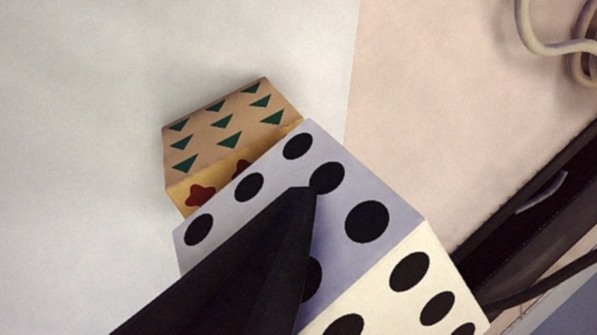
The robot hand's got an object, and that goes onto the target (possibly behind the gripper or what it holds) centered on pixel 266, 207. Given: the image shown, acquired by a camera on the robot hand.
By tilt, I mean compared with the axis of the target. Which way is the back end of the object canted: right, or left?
It's canted right.
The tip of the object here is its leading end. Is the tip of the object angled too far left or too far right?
Too far left
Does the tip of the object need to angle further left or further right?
Further right
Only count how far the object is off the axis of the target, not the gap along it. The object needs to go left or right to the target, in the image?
Left
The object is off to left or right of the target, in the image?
Right
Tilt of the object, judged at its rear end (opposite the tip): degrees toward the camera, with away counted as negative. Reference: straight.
-2.1°
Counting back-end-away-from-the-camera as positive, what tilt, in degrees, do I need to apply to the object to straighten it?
-2.1 degrees
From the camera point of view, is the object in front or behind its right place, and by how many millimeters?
In front, 4 mm
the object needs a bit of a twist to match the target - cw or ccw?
cw
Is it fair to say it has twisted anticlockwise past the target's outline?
Yes
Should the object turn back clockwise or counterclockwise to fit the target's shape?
clockwise
